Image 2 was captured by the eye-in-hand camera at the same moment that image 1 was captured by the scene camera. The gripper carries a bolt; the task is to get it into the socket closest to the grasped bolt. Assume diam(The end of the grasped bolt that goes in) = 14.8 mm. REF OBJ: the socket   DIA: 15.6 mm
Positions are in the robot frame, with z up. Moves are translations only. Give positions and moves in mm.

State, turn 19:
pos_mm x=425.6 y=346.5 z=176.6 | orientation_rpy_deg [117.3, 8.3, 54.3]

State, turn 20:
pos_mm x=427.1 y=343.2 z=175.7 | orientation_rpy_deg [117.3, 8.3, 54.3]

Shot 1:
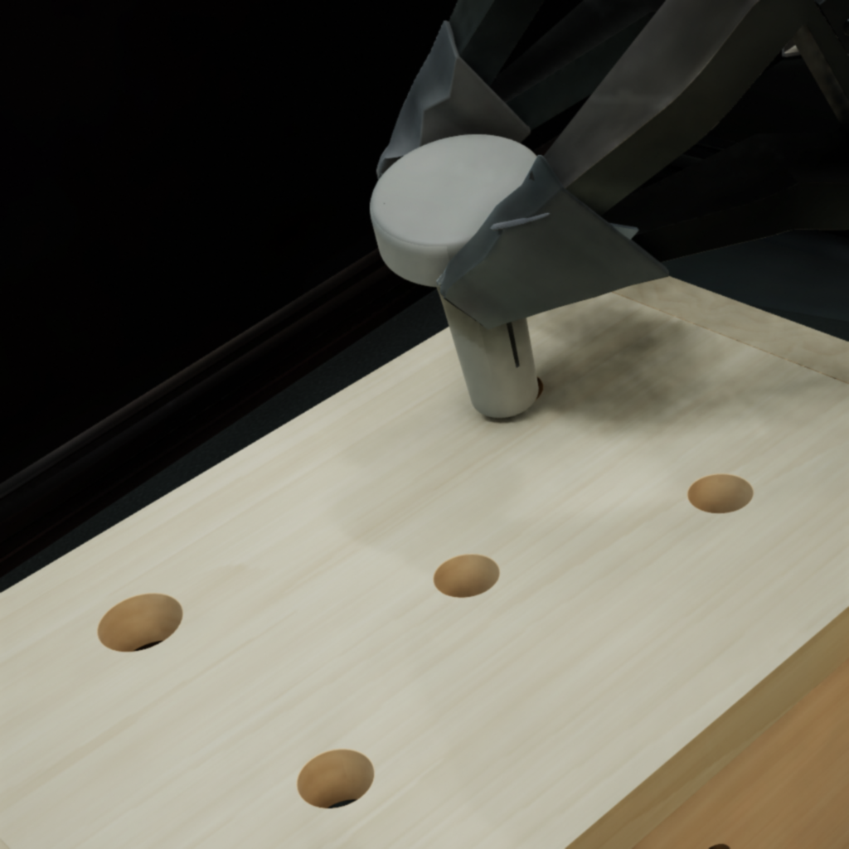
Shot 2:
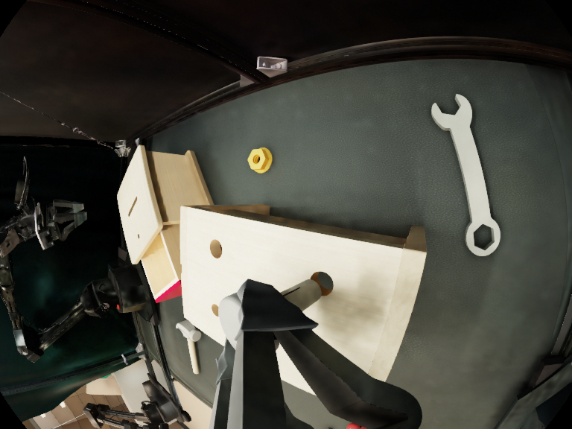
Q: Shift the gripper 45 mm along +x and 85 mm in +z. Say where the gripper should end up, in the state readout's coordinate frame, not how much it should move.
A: x=472.1 y=343.2 z=260.7

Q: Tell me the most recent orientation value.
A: [117.3, 8.3, 54.3]
